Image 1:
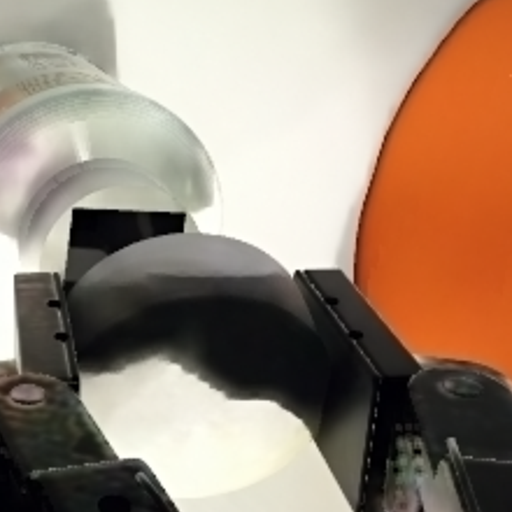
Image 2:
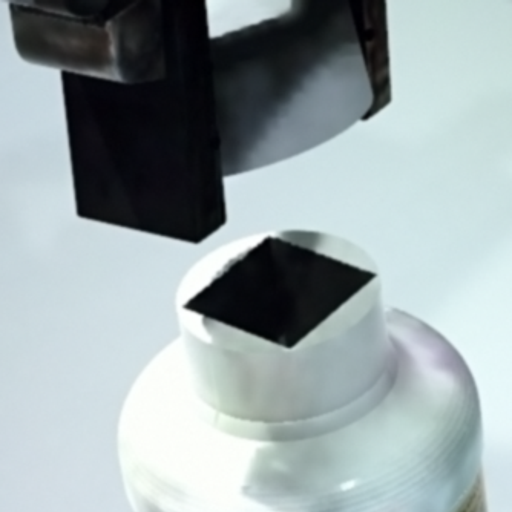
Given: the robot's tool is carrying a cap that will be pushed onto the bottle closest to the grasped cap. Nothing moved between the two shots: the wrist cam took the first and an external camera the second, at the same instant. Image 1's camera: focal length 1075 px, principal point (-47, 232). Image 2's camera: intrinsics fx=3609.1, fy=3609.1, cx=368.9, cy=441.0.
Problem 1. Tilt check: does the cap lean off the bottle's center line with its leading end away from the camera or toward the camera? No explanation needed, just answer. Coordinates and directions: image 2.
toward

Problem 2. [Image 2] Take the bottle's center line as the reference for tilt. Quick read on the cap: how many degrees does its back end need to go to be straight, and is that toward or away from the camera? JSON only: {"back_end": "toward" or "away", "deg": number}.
{"back_end": "toward", "deg": 15}

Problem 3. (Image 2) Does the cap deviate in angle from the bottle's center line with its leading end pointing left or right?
right

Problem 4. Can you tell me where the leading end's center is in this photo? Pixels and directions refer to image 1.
(178, 338)

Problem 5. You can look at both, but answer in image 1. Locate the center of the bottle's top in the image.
(122, 266)

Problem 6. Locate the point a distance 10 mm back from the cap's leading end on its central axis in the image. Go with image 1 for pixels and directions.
(189, 380)

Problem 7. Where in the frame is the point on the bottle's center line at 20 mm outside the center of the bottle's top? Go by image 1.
(155, 308)

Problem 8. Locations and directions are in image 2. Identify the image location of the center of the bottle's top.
(278, 290)

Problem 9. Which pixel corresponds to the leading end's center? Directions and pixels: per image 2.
(241, 129)

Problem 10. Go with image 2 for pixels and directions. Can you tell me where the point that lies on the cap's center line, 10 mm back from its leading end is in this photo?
(223, 64)

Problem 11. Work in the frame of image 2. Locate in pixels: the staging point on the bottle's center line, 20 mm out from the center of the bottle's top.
(261, 179)

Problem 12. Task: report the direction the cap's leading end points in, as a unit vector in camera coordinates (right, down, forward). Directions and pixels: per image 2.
[0.25, 0.89, 0.39]

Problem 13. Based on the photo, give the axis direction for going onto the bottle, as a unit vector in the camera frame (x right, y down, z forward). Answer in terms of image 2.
[0.11, 0.78, 0.62]

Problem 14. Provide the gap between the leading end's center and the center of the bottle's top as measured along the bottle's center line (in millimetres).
29.0

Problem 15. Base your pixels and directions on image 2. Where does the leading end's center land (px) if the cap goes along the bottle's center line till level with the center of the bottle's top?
(266, 291)

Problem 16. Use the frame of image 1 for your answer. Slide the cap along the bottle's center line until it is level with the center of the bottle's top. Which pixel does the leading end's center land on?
(127, 274)
